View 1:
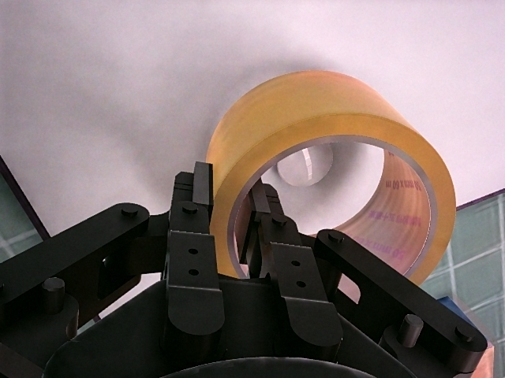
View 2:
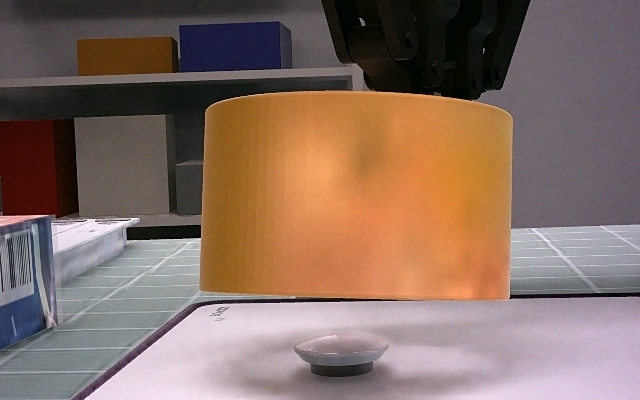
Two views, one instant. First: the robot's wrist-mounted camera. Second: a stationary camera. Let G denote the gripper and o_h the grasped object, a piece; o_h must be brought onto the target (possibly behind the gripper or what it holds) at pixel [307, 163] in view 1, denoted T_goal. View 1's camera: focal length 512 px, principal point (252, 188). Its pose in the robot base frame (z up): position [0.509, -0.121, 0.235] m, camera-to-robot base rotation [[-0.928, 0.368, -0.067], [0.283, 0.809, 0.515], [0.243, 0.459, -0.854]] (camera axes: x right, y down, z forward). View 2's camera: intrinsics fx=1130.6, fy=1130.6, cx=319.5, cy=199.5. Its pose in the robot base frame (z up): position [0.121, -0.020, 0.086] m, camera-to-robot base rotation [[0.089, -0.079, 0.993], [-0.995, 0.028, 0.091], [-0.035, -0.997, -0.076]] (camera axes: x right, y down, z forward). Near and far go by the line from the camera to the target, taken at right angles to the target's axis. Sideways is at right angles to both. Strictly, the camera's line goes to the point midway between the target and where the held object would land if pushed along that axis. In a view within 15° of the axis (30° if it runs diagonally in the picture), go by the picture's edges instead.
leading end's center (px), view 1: (306, 168)
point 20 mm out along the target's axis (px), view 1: (322, 181)
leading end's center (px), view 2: (353, 296)
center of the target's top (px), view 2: (340, 334)
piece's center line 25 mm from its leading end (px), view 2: (355, 215)
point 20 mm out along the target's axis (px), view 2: (338, 270)
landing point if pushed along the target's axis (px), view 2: (354, 332)
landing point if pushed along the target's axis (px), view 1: (298, 159)
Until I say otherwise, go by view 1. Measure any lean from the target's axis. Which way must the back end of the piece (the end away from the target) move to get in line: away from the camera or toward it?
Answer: Away from the camera
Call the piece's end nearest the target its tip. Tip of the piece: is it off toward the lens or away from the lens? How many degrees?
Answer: Away from the lens, 6°
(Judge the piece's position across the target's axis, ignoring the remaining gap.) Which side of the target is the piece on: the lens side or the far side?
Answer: the lens side
